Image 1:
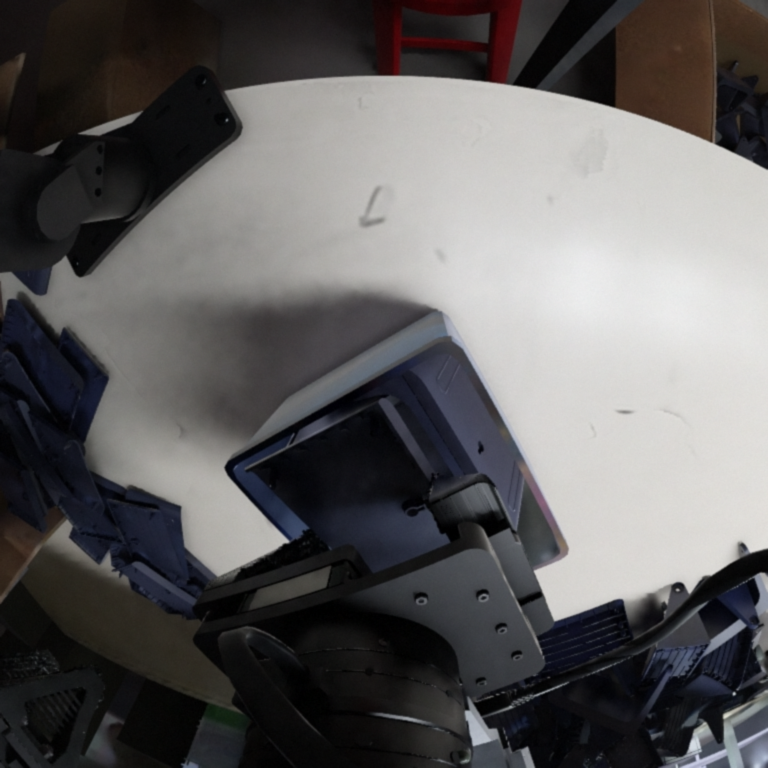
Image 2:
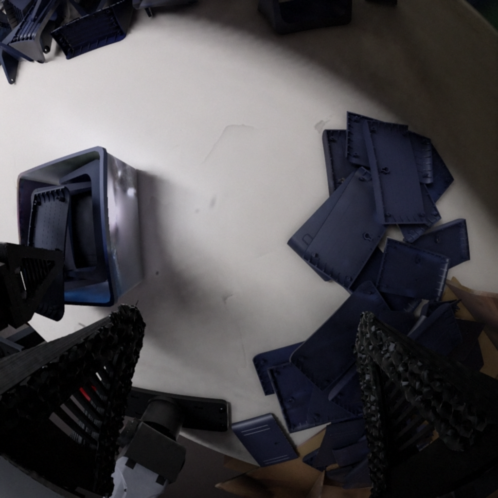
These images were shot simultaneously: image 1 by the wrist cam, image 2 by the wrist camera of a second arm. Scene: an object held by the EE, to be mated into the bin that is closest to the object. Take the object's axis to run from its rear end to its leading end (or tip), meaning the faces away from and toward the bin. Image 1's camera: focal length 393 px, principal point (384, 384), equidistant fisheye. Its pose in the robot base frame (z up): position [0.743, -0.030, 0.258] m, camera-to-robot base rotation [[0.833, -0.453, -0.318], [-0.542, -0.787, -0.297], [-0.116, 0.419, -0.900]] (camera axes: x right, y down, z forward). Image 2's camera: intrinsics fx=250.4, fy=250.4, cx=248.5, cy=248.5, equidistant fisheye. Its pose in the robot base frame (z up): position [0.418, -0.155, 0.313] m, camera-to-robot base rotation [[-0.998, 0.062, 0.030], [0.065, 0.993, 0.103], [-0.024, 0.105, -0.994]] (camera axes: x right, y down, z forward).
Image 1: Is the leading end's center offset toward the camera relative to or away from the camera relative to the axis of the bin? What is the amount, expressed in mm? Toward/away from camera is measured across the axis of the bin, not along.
17 mm toward
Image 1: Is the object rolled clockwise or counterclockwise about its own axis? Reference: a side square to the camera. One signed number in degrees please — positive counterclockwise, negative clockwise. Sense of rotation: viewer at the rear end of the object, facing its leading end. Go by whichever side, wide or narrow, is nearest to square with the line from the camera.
22
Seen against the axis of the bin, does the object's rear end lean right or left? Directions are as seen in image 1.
right
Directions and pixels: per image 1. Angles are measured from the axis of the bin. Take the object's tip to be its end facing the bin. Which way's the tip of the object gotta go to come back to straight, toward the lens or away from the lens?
Away
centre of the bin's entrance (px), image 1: (404, 521)
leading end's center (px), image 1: (381, 515)
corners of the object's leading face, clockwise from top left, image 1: (253, 469), (390, 400), (479, 543), (375, 586)
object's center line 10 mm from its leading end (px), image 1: (383, 529)
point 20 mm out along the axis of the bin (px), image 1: (401, 545)
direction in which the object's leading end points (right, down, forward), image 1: [-0.11, -0.47, 0.87]
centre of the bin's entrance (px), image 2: (54, 232)
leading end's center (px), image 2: (47, 252)
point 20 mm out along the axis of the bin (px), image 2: (42, 233)
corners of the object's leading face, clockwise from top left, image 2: (38, 201), (71, 195), (65, 313), (32, 302)
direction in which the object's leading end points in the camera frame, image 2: [0.19, 0.06, 0.98]
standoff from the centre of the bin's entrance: 15 mm
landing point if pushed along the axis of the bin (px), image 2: (56, 251)
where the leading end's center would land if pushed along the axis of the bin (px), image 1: (384, 496)
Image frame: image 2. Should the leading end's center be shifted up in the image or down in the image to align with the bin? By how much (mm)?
22 mm up
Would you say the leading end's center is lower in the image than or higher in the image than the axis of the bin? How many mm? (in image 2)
22 mm lower
